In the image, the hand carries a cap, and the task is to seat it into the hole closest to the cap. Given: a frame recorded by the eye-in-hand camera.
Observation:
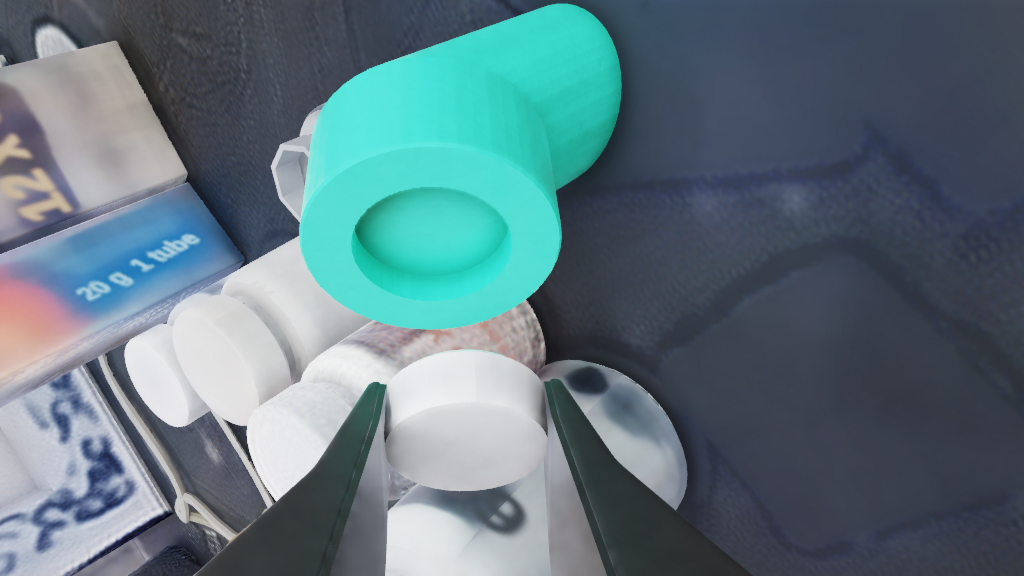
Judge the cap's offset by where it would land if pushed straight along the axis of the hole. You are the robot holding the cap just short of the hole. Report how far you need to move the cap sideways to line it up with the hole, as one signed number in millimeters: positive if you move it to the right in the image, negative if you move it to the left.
-5 mm
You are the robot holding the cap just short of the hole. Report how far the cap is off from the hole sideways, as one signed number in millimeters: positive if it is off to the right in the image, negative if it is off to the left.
+5 mm
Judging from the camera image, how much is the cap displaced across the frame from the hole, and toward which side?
5 mm toward the right
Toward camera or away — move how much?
5 mm toward the camera.
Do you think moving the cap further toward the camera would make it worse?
No
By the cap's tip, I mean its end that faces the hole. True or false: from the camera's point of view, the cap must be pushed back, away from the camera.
False
